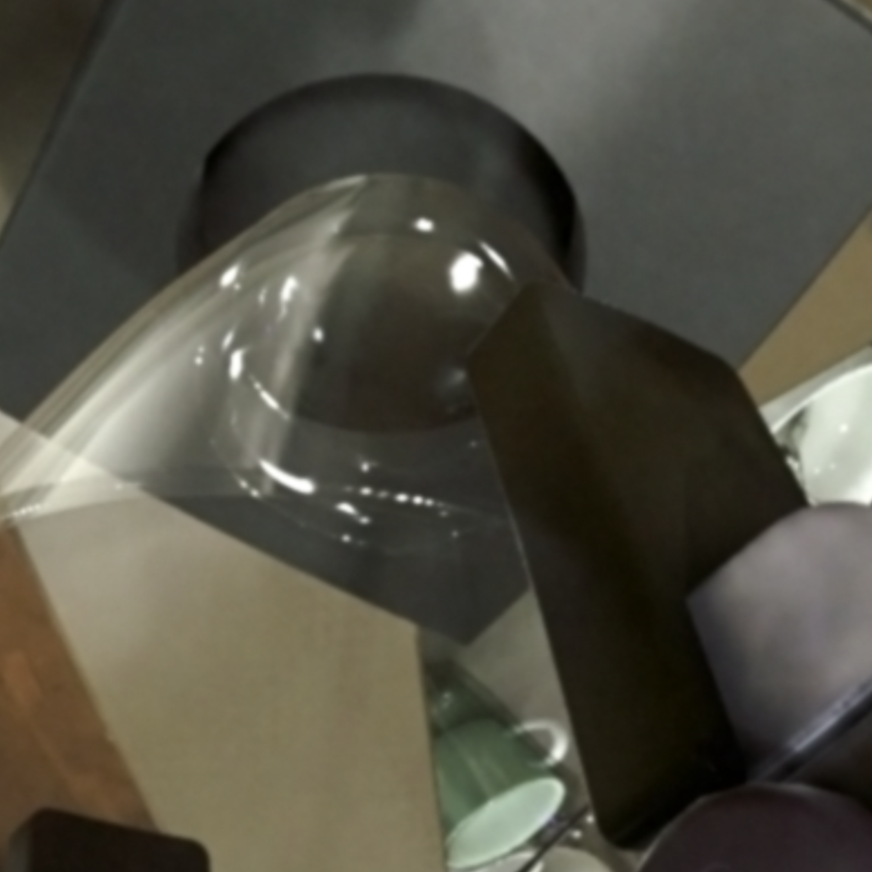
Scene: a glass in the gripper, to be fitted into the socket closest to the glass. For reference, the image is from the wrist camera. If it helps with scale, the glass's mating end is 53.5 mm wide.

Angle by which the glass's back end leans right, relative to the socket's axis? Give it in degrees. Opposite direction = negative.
-1
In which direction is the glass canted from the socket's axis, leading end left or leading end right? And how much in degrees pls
right, 1°
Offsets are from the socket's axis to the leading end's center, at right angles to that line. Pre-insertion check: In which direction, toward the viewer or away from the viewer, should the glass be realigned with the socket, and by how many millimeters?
Toward the viewer, 6.7 mm
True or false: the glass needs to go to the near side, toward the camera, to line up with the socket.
True
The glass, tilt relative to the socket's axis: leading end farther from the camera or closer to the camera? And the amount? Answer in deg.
0°
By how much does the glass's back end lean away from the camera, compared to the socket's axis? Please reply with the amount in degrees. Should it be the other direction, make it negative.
0
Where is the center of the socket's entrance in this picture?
(379, 269)
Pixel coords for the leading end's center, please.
(390, 325)
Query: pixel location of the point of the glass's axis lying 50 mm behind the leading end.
(347, 605)
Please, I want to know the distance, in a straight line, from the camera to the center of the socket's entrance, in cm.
14.5 cm
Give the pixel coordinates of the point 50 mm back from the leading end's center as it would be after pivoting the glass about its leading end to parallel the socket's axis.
(356, 603)
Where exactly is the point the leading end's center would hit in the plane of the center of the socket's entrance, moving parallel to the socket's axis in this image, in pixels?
(391, 315)
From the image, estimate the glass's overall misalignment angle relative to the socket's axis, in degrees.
1°
